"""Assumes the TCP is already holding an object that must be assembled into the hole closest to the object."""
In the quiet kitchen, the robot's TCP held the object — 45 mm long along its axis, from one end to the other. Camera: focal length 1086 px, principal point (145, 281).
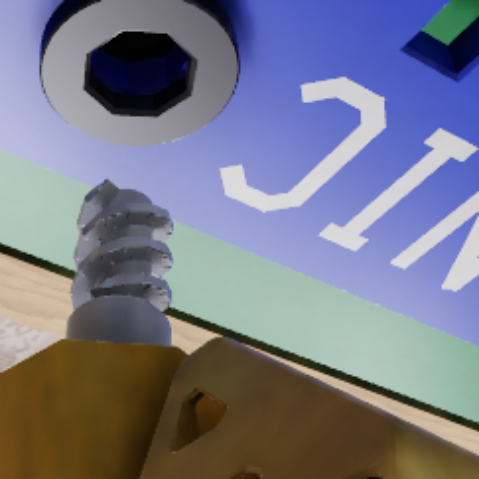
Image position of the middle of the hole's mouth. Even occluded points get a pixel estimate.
(140, 75)

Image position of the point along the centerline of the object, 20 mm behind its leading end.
(117, 350)

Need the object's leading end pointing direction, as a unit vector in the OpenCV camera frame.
[0.03, -0.74, 0.67]

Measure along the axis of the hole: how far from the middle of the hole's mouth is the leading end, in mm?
19.6 mm

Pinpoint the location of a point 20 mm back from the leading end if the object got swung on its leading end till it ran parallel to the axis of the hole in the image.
(131, 357)

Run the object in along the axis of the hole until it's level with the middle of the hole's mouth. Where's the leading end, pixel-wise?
(122, 87)

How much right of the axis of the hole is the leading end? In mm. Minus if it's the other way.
-2.2

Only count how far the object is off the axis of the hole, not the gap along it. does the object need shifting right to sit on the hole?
yes

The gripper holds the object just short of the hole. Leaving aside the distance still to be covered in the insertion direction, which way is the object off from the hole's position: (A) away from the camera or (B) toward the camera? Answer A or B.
A

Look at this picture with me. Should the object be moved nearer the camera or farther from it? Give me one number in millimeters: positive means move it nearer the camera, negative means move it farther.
+1.7 mm

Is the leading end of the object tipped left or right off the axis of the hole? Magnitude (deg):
4° right

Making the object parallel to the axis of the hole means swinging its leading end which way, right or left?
left

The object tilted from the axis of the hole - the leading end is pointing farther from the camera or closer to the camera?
farther

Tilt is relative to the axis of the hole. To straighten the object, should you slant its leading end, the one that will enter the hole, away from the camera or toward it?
toward
